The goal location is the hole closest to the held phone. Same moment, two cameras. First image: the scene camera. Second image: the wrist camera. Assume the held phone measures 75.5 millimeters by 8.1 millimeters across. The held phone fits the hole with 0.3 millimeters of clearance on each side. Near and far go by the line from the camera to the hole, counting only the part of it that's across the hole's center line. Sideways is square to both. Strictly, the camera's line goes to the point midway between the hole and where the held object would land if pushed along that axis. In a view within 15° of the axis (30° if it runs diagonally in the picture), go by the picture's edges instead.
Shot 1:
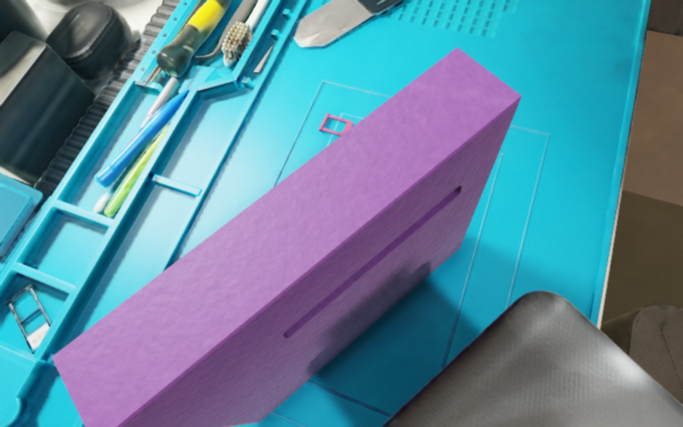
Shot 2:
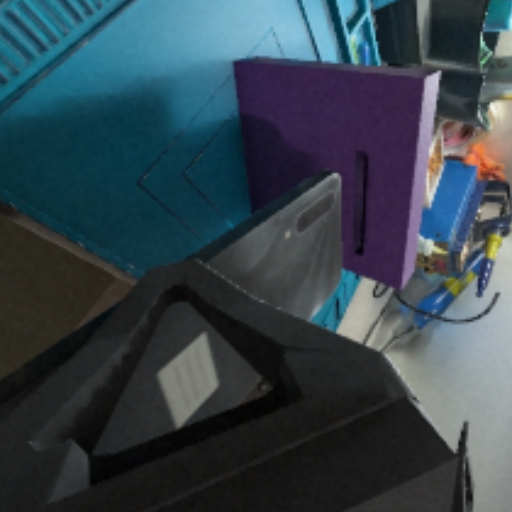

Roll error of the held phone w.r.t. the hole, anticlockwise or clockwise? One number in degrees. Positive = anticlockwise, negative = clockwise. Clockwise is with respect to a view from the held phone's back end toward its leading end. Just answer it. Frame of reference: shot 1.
+1
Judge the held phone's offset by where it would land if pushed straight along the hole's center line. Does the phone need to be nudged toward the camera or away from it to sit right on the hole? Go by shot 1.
Away from it
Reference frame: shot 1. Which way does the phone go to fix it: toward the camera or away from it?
Away from the camera, 6.0 mm.
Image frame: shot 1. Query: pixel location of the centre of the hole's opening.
(376, 259)
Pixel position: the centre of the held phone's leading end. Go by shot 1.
(447, 364)
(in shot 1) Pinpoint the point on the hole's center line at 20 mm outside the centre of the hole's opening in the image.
(419, 306)
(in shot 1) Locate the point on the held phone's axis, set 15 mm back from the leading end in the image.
(487, 409)
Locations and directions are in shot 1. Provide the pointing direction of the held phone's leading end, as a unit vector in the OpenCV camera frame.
[-0.63, -0.68, 0.37]
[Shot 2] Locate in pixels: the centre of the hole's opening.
(359, 207)
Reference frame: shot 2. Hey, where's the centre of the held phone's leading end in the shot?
(336, 228)
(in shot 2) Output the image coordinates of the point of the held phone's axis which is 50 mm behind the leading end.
(280, 280)
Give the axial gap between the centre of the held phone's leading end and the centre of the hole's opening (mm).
37.6 mm
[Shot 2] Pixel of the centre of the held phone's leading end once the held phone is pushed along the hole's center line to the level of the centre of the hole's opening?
(367, 200)
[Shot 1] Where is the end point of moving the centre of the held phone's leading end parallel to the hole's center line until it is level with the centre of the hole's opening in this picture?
(360, 267)
